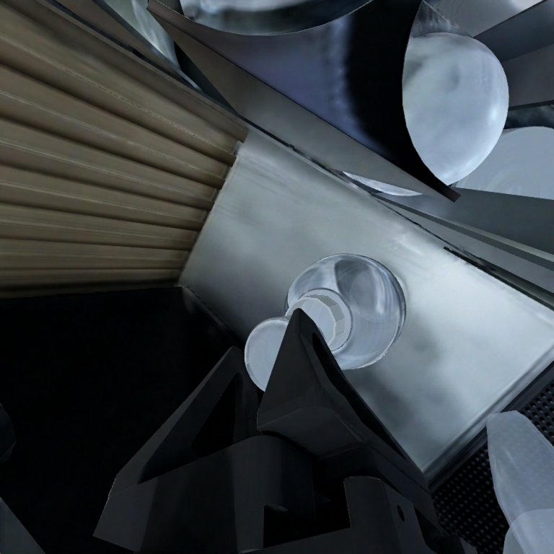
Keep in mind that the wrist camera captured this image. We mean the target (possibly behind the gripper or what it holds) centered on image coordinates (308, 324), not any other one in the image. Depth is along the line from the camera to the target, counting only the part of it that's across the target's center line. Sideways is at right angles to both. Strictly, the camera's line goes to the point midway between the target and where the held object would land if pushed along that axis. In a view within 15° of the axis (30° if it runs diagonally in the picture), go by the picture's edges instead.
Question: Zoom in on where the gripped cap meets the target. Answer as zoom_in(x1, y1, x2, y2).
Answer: zoom_in(230, 270, 380, 420)
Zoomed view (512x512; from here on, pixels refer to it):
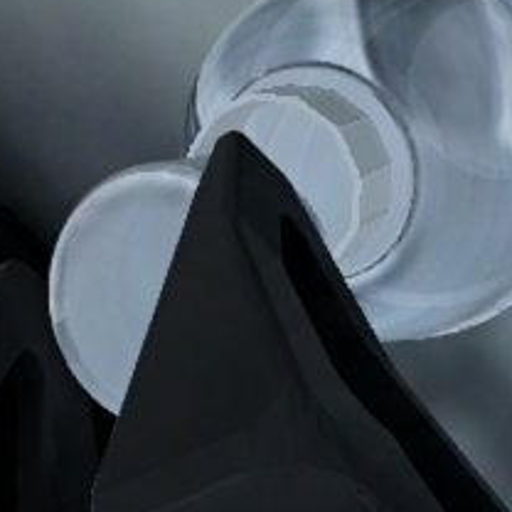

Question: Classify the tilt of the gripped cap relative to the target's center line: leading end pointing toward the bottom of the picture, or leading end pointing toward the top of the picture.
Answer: down

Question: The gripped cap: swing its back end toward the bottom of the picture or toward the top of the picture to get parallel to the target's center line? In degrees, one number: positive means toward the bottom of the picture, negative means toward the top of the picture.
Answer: 8

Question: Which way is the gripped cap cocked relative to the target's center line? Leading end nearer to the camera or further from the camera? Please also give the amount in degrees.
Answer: further, 7 degrees

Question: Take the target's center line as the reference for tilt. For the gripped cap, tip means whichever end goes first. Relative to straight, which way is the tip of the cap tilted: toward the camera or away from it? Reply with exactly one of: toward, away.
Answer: away

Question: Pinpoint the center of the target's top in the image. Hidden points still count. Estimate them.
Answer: (269, 188)

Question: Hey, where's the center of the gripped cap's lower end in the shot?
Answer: (213, 281)

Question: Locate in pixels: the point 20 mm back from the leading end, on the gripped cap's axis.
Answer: (157, 290)

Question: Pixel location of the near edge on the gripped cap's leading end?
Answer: (325, 232)

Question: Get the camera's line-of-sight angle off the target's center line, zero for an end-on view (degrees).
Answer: 27 degrees

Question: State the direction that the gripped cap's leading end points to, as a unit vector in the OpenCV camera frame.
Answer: [0.47, 0.15, 0.87]

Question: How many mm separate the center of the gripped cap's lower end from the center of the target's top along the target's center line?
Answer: 23.7 mm

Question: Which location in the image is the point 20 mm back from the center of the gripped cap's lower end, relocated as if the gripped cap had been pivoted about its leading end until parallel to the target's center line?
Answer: (152, 315)

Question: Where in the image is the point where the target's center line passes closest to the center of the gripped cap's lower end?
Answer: (210, 212)

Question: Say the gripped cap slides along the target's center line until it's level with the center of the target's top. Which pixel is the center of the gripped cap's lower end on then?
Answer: (272, 250)
